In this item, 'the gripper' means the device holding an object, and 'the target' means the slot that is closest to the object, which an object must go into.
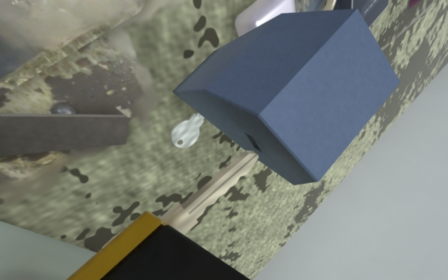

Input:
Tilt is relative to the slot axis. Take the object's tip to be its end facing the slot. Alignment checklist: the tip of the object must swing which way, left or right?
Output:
left
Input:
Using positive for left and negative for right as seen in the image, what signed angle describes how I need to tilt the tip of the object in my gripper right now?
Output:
6.5°
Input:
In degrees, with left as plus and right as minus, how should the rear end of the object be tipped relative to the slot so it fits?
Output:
-6.5°
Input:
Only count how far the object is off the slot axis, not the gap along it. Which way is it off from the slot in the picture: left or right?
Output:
Right
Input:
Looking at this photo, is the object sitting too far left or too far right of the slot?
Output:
It's sitting too far right.
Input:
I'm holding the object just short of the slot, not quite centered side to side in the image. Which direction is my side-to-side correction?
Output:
Leftward.
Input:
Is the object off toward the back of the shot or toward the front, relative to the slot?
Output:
Toward the front
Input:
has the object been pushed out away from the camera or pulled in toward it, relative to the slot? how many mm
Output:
pulled in toward the camera, 5.5 mm
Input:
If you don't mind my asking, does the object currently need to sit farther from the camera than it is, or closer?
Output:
farther
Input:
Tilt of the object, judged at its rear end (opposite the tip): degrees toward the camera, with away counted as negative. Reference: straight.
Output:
6.9°
